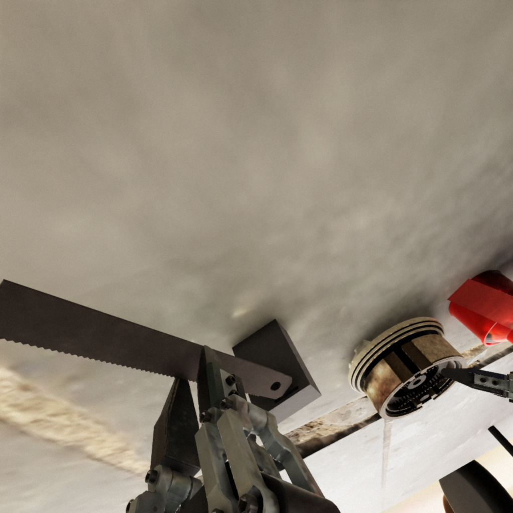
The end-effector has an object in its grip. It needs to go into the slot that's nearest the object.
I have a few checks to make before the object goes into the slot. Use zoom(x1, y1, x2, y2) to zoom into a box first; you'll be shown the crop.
zoom(220, 320, 320, 420)
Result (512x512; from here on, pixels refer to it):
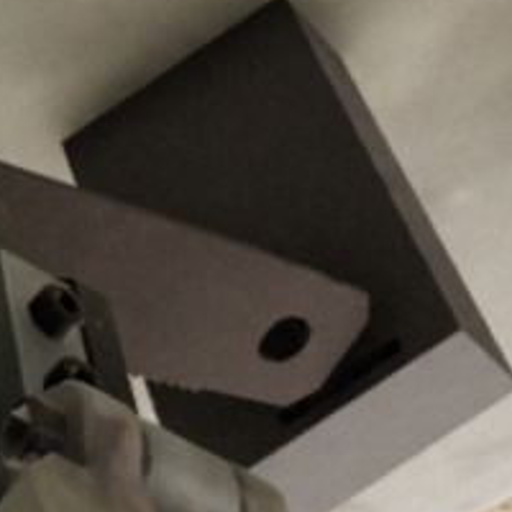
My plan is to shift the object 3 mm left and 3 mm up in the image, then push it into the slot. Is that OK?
No. That move goes the wrong way. Swing the object's back end 10° right and 8° up in the image, pivoting on its leading end. Roll it 14° clockwise, as seen from its back end. Move the object 3 mm left and 3 mm down in the image. Then slide it straight in.
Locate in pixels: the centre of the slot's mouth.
x=338, y=383
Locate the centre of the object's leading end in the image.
x=340, y=352
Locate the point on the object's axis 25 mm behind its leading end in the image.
x=253, y=327
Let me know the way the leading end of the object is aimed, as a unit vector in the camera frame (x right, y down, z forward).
[0.61, 0.43, 0.66]
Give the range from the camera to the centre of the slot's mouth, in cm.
29.4 cm
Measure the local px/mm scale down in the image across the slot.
6.2
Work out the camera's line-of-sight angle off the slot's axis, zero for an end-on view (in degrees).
29
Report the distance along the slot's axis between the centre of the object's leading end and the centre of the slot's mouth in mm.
5 mm
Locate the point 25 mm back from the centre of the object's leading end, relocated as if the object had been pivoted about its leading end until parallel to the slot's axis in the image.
x=276, y=299
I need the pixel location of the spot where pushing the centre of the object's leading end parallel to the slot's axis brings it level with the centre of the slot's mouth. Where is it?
x=351, y=361
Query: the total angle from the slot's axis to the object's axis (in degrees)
13
